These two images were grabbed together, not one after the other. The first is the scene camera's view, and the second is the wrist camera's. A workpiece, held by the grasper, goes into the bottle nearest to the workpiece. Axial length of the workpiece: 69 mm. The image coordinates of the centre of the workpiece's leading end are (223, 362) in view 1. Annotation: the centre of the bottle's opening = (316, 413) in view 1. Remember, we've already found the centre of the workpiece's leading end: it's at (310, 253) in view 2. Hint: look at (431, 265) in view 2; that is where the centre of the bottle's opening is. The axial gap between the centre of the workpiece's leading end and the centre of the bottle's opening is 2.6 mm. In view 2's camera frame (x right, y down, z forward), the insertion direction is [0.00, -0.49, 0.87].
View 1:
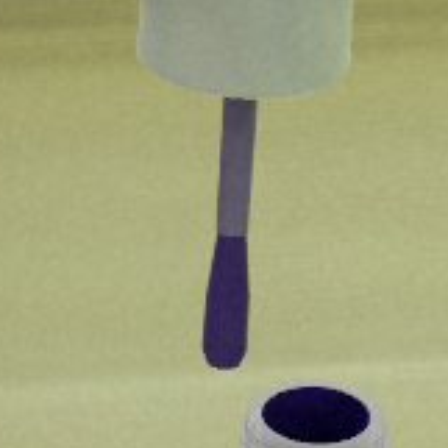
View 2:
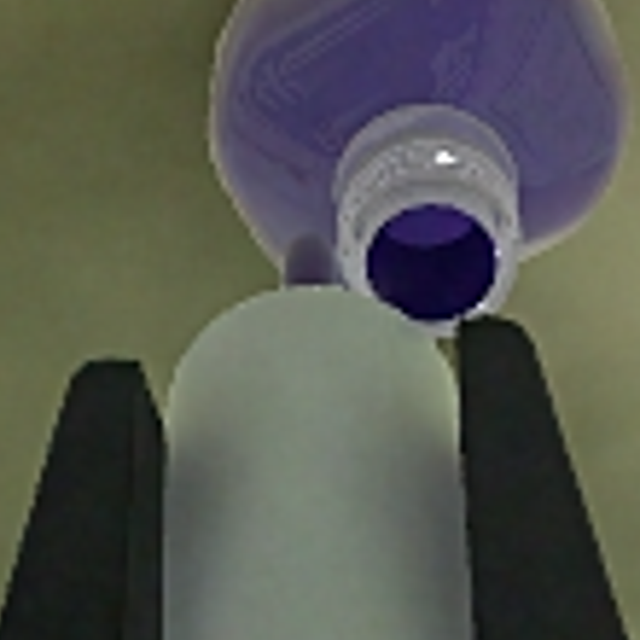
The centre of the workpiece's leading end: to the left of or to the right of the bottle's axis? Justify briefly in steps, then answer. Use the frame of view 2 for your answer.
Leading end at (310, 253), bottle at (431, 265)
Gap along the axis ≈ 2.6 mm
Pushed straight in, it lands at (310, 237)
Its miss has a component of 120.5 px left
Scale that way ≈ 14.32 px/mm
Offset = 120.5 / 14.32 = 8.4 mm
Final answer: Left
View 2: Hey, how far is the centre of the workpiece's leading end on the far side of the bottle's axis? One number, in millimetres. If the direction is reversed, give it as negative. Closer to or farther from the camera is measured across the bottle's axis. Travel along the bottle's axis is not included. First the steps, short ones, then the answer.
View 2: leading end at (310, 253), bottle at (431, 265)
View 1: leading end at (223, 362), bottle at (316, 413)
Let g be the gap along the axis, d the offset away from view 2's camera, and s the offset to the right in view 2
s ≈ -8.4 mm
In view 2 it looks -1.5 mm out along the axis: 0.44 g + 0.9 d + 0.05 s = -1.5
In view 1 it looks 3.9 mm out along the axis: 0.84 g - 0.54 d - 0.05 s = 3.9
Solving: g = 2.6 mm, d = -2.5 mm
Final answer: -2.5
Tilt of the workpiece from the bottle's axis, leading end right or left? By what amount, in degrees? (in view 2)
1 deg left
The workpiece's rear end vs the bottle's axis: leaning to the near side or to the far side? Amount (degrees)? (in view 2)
5 deg to the near side
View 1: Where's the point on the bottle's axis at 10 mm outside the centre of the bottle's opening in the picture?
(321, 312)
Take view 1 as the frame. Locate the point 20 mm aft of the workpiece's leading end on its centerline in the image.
(237, 147)
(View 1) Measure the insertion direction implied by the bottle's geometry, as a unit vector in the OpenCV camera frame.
[-0.05, 0.85, 0.52]
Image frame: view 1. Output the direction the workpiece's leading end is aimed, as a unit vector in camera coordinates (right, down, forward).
[-0.08, 0.89, 0.45]
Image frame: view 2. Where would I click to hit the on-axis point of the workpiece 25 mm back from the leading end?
(312, 402)
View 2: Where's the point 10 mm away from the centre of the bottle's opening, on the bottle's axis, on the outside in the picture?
(437, 330)
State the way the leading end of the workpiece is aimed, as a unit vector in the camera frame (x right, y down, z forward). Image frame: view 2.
[-0.01, -0.41, 0.91]
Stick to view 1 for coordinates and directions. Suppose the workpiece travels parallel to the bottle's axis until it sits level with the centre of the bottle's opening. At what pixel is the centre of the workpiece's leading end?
(222, 388)
